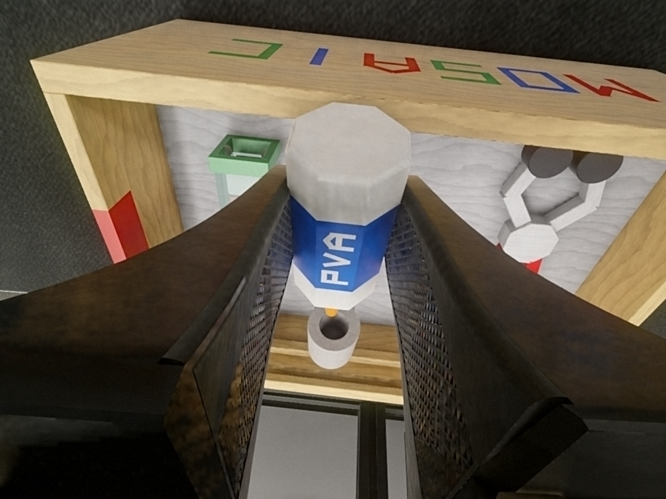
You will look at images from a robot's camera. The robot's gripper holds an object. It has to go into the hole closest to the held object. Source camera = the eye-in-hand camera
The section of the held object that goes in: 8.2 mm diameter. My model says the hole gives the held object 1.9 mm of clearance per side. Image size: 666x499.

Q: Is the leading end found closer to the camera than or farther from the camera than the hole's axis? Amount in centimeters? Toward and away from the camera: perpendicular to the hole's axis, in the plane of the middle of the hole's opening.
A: farther, 0.10 cm
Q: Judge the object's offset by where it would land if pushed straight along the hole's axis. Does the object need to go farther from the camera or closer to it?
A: Closer to the camera, by 1.0 mm.
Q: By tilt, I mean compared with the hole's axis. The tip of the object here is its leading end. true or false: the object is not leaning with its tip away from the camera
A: true
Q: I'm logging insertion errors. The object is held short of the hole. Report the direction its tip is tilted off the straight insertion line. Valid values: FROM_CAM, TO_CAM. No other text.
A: TO_CAM
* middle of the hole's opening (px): (334, 325)
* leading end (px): (331, 311)
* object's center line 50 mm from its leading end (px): (340, 227)
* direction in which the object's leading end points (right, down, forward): [-0.05, 0.58, 0.81]
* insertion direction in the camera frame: [-0.05, 0.52, 0.86]
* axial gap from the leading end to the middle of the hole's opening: 1.17 cm
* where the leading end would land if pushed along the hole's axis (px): (330, 322)
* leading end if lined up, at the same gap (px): (335, 314)
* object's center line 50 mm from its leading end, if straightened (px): (340, 239)
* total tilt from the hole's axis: 4 degrees
